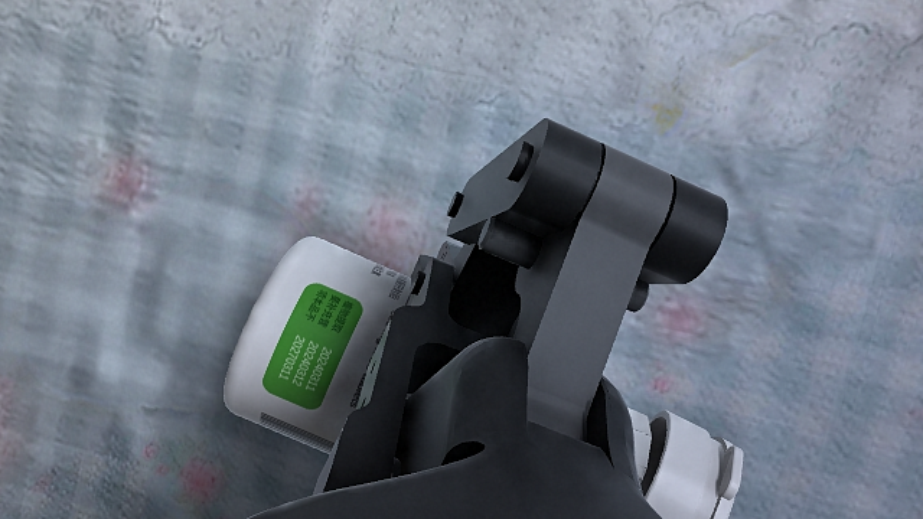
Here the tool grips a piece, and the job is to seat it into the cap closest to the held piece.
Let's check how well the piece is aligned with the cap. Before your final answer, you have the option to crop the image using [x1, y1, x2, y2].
[270, 9, 780, 519]
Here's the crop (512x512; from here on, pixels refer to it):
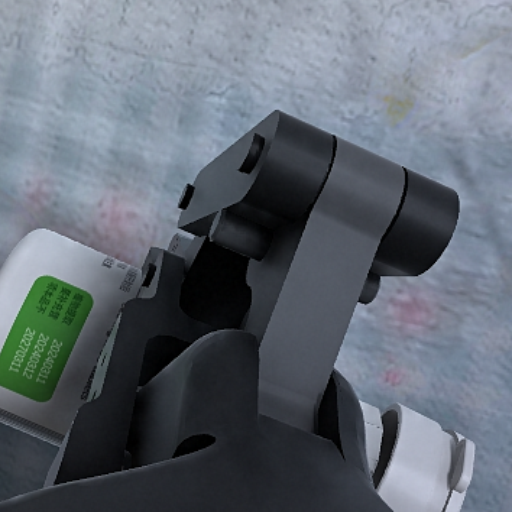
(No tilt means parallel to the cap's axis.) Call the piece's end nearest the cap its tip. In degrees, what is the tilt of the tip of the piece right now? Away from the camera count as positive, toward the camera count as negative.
+8°
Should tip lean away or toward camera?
toward
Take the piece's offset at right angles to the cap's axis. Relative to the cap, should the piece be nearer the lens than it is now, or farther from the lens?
Nearer
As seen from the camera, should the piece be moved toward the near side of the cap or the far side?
near
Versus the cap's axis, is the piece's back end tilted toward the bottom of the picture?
yes
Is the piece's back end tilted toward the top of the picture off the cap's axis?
no
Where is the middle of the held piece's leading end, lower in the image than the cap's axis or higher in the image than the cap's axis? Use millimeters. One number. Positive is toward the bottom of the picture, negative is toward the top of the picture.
0.4
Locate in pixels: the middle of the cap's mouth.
(366, 469)
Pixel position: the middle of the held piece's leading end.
(351, 463)
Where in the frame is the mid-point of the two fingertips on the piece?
(144, 365)
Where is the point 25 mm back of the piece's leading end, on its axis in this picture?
(264, 425)
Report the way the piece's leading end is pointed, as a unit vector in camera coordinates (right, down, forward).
[0.91, 0.40, 0.04]
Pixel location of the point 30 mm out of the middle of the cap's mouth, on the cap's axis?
(260, 414)
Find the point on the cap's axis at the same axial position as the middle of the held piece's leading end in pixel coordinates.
(354, 463)
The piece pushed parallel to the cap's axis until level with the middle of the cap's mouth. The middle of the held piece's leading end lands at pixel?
(363, 469)
